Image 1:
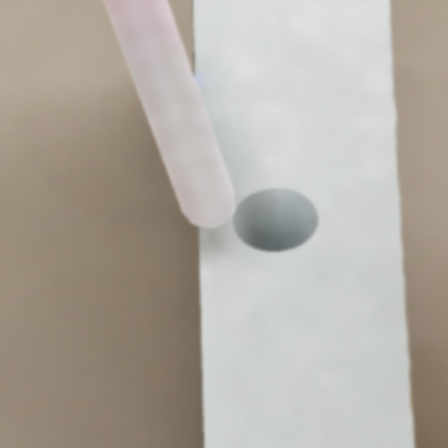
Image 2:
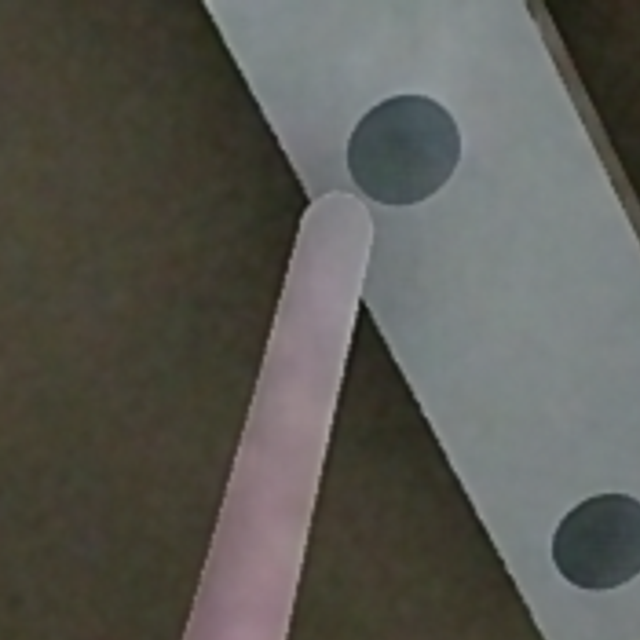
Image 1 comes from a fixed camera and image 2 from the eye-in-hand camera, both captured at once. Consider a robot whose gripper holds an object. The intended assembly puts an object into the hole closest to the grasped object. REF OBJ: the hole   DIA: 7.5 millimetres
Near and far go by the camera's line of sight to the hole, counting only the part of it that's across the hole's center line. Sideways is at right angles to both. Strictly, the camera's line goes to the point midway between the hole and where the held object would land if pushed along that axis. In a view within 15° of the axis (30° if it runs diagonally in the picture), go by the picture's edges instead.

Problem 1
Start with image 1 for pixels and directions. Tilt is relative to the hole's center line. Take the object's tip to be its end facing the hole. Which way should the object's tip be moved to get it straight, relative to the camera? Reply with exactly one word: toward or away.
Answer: away
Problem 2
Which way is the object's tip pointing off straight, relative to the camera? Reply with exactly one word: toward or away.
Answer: toward
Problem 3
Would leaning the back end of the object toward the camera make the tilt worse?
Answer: No
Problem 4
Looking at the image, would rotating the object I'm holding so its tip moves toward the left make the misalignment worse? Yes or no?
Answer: No
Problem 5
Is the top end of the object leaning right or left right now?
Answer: Left
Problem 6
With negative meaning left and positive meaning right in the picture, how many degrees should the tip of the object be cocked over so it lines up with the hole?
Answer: -13°
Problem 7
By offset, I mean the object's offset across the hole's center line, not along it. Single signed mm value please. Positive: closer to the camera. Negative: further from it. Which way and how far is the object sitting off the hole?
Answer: 1.0
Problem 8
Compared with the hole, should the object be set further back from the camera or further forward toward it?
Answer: Further back
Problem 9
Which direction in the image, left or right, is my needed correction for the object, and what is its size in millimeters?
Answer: Right, 5.4 mm
